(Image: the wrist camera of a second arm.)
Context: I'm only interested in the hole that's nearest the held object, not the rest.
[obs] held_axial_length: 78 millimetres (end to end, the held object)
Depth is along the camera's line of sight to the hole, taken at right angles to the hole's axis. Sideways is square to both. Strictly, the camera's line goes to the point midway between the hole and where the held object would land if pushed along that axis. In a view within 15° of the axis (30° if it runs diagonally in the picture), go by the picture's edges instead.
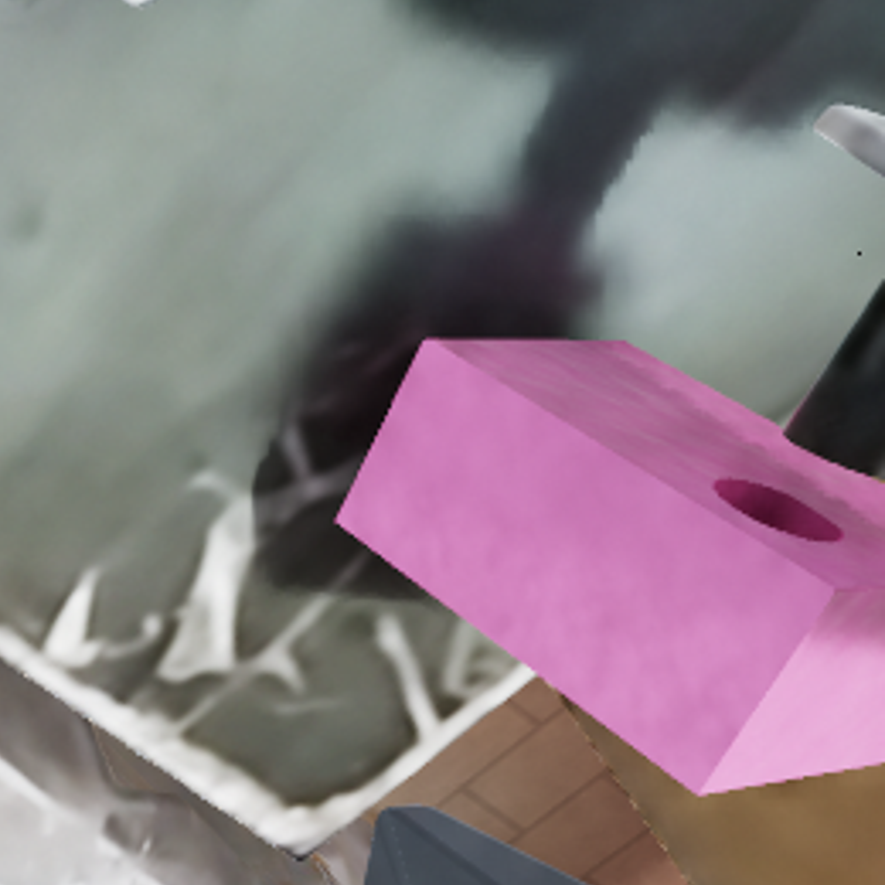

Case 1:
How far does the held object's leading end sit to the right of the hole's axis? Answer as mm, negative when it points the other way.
3.0

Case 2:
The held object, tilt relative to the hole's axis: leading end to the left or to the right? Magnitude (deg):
1.4° left

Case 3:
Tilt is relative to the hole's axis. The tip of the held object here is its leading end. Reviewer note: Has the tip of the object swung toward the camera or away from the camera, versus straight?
The tip has swung 4.6° toward the camera.

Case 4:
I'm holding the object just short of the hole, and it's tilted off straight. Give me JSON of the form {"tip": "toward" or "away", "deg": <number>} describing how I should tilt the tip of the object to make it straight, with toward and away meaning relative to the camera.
{"tip": "away", "deg": 4.6}

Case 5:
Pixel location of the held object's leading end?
(838, 457)

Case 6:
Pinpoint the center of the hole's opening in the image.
(777, 509)

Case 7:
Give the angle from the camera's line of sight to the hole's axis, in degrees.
72.9

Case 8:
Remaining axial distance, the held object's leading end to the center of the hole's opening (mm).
10.8 mm

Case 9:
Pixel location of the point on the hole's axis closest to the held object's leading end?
(816, 449)

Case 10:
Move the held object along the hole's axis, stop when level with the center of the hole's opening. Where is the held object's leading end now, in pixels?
(799, 517)
